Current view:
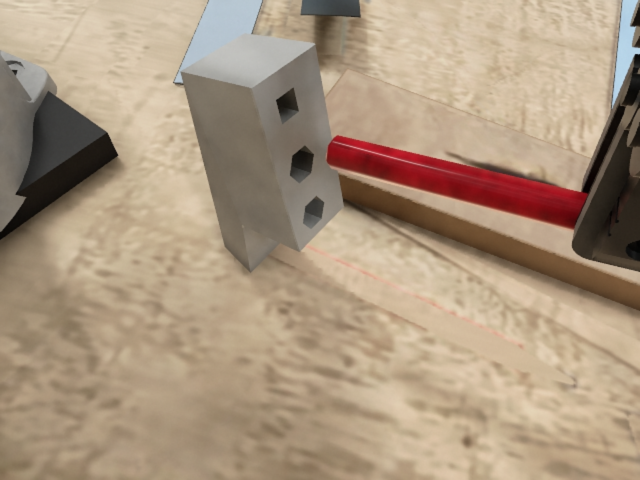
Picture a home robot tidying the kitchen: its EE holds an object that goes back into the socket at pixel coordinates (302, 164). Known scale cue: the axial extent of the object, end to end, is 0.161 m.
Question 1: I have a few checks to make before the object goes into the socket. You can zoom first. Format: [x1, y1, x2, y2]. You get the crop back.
[220, 0, 460, 240]
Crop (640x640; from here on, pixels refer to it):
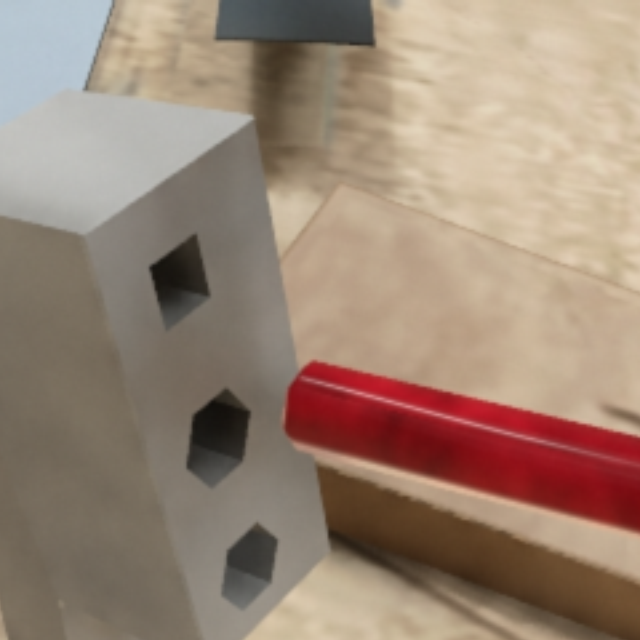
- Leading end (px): (296, 403)
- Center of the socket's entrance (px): (219, 439)
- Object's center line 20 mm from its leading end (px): (473, 448)
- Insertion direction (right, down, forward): [-0.78, -0.34, 0.53]
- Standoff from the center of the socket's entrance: 0.0120 m
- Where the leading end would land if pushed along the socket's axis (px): (212, 378)
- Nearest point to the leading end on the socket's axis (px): (300, 466)

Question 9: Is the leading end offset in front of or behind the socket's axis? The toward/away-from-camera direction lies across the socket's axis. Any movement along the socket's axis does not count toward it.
In front

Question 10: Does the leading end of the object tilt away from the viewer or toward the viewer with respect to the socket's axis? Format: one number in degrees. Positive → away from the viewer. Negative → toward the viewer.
-14

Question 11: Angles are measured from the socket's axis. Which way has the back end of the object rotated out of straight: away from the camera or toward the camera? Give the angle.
Away from the camera, 14°

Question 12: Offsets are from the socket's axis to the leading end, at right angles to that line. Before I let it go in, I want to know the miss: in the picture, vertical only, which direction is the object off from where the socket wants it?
Up

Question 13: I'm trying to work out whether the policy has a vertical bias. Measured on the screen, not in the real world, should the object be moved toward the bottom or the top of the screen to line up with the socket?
Bottom

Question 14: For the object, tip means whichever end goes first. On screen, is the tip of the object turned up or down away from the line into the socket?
down

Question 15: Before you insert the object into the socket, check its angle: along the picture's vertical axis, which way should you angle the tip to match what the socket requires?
Up
